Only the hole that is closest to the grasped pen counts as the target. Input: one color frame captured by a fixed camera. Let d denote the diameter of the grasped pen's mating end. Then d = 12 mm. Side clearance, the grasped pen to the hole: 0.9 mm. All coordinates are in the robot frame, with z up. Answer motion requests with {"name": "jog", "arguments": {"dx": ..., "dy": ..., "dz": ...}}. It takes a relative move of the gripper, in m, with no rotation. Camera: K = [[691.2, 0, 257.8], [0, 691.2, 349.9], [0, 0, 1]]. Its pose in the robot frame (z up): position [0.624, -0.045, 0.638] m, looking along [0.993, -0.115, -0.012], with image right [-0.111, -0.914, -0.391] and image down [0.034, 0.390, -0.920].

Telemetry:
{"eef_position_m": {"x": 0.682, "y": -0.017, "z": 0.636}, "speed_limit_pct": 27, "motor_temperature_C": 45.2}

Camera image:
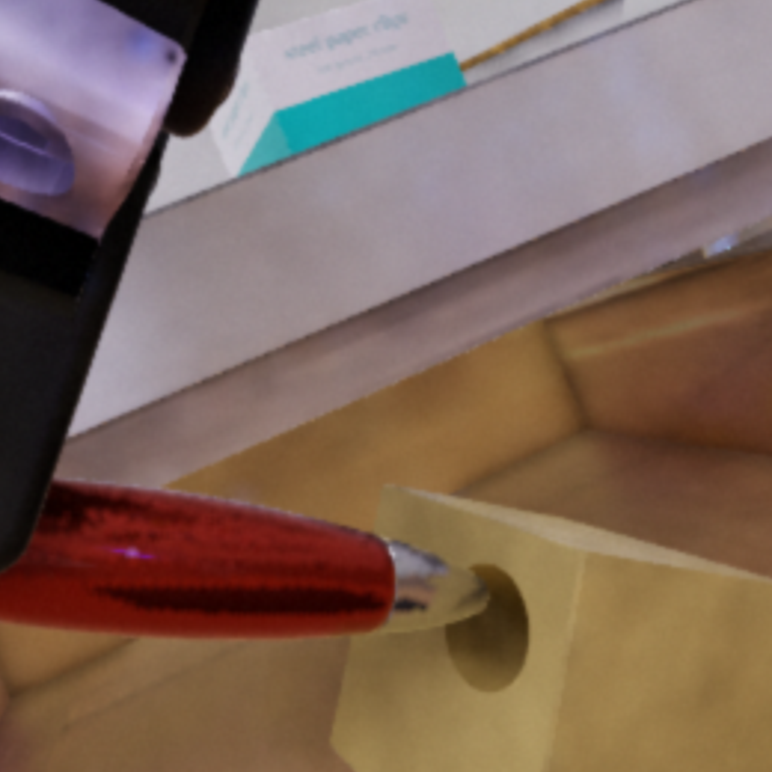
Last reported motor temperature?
45.2 C

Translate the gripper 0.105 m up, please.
{"name": "jog", "arguments": {"dx": 0.000, "dy": 0.000, "dz": 0.105}}

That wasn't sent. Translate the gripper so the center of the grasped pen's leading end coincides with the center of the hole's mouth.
{"name": "jog", "arguments": {"dx": 0.000, "dy": 0.001, "dz": -0.003}}
